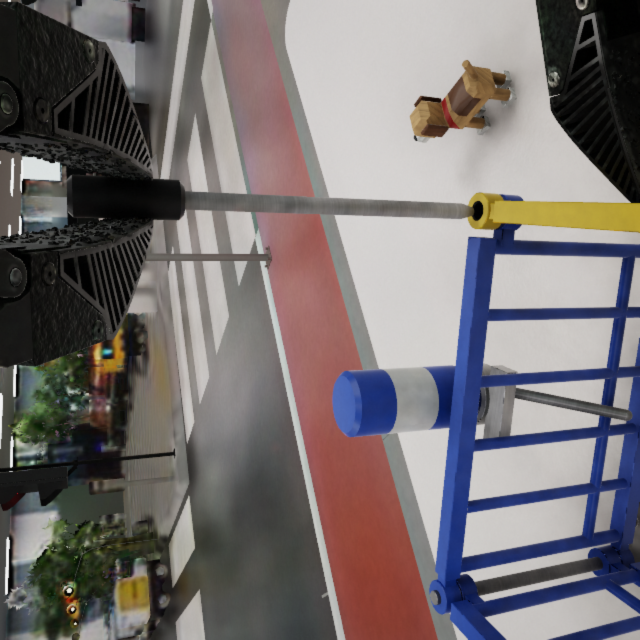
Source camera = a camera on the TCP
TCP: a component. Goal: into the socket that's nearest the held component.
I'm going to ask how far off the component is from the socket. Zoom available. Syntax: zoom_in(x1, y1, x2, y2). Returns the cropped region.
zoom_in(400, 160, 500, 260)
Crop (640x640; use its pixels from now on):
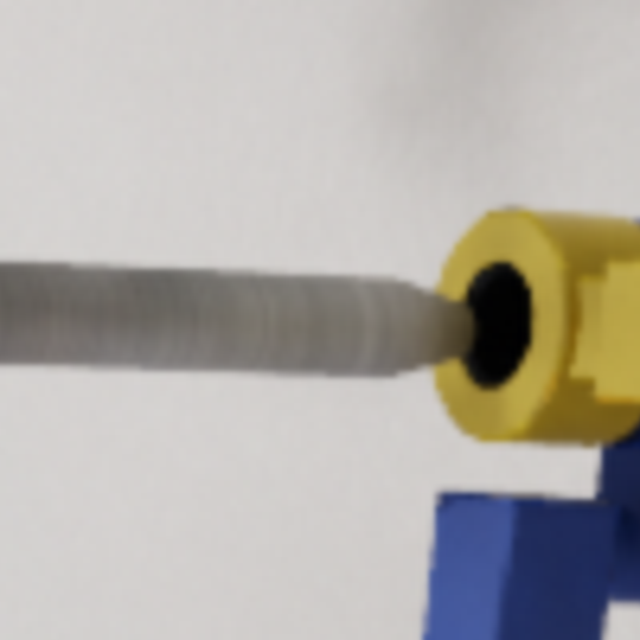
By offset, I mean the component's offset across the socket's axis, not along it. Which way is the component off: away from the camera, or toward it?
away
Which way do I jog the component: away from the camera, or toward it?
toward
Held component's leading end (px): [459, 330]
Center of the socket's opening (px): [494, 325]
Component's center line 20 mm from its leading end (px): [167, 319]
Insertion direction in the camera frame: [0.93, -0.02, 0.37]
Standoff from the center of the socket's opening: 1.4 mm
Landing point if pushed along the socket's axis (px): [478, 331]
